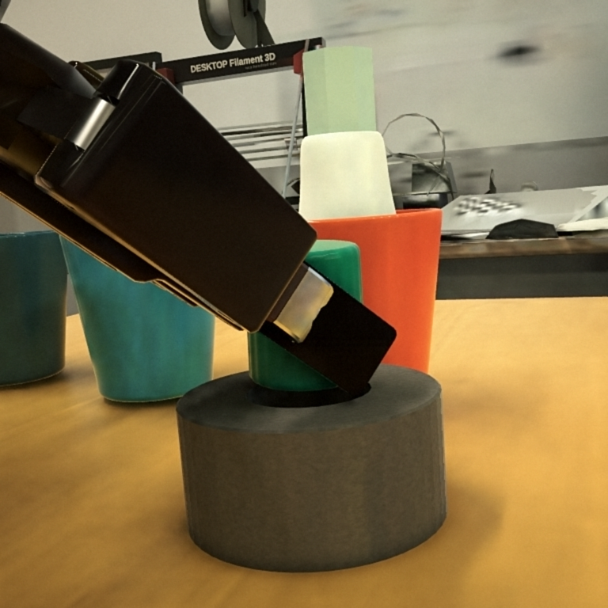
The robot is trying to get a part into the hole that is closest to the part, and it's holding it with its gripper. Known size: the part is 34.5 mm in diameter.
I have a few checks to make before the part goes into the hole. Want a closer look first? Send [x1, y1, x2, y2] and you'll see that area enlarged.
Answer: [170, 280, 410, 520]
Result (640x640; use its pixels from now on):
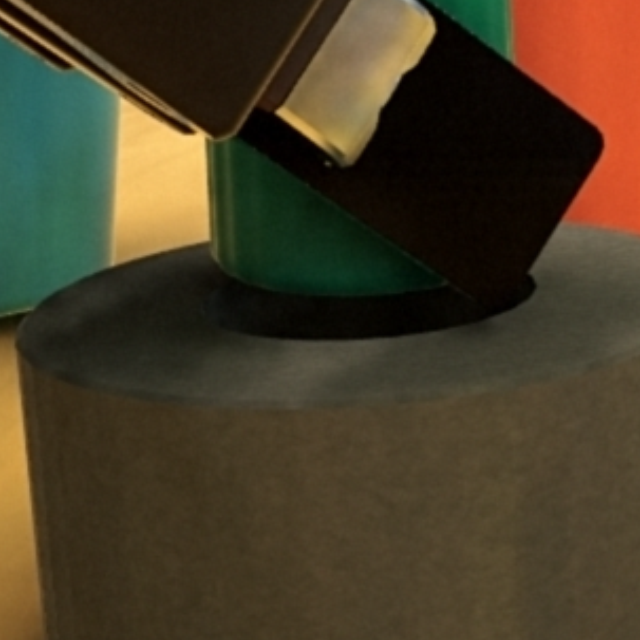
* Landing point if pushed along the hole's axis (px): (371, 292)
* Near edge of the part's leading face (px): (371, 300)
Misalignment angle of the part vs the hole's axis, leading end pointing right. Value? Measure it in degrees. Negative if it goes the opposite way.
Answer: -1
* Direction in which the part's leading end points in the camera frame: [0.05, 0.98, 0.19]
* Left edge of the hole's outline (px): (200, 305)
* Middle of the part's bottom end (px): (368, 252)
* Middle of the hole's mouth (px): (368, 293)
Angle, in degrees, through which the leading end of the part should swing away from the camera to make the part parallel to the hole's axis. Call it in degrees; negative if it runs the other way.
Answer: -3
